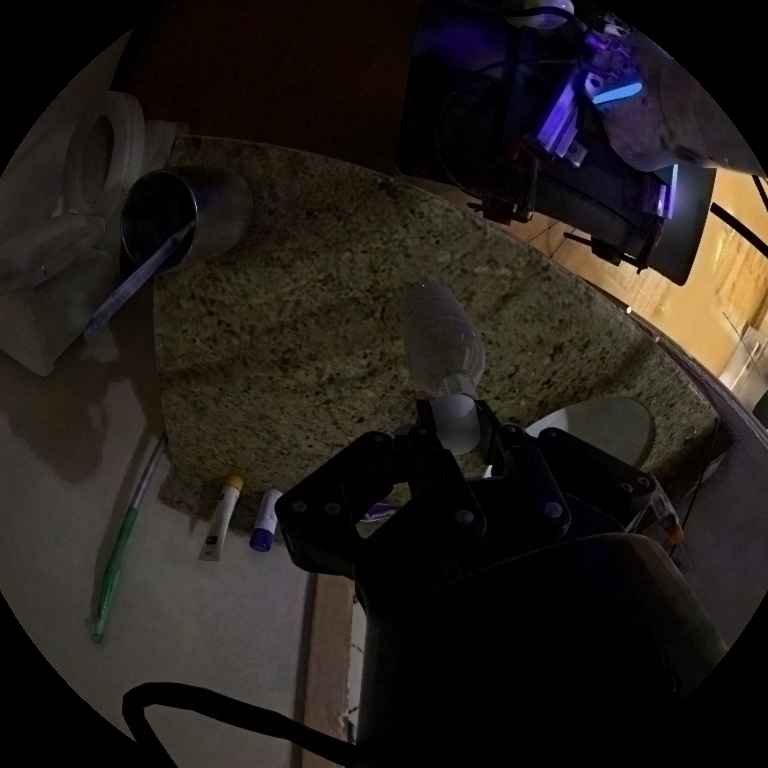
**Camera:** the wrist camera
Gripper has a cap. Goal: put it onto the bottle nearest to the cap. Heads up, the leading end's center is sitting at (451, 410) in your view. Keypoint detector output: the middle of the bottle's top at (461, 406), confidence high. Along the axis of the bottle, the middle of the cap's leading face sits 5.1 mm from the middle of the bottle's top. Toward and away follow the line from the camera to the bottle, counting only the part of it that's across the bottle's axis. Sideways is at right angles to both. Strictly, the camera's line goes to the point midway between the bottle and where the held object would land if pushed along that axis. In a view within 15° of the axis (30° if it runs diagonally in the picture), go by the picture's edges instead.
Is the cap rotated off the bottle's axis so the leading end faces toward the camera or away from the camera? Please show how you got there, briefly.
Leading end at (451, 410)
20 mm back along its center line: (455, 439)
If it were straight, that would be at (457, 435)
The difference has a component of 3.8 px away from the camera
At about 1.3 px/mm, that's 3.8 / 1.3 = 2.9 mm
Its back end leans asin(2.9 / 20) = 8° that way, so its leading end points toward the camera
So: toward
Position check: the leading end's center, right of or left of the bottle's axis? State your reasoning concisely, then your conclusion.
Leading end at (451, 410), bottle at (461, 406)
Gap along the axis ≈ 5.1 mm
Pushed straight on, it lands at (449, 405)
Its miss has a component of 11.3 px left
Scale that way ≈ 1.71 px/mm
Offset = 11.3 / 1.71 = 6.6 mm
So: left
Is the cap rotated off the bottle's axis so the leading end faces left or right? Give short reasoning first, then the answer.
Leading end at (451, 410)
20 mm back along its center line: (455, 439)
If it were straight, that would be at (457, 435)
The difference has a component of 3.0 px left
At about 1.92 px/mm, that's 3.0 / 1.92 = 1.6 mm
Its back end leans asin(1.6 / 20) = 5° that way, so its leading end points right
So: right
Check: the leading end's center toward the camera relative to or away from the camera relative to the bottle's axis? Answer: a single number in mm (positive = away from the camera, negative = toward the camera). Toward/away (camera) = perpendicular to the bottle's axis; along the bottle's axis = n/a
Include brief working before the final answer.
Leading end at (451, 410), bottle at (461, 406)
Gap along the axis ≈ 5.1 mm
Pushed straight on, it lands at (449, 405)
Its miss has a component of 4.9 px toward the camera
Scale that way ≈ 1.29 px/mm
Offset = 4.9 / 1.29 = 3.8 mm
So: -3.8
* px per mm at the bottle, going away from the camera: 1.3
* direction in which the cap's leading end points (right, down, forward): [0.02, -0.70, 0.71]
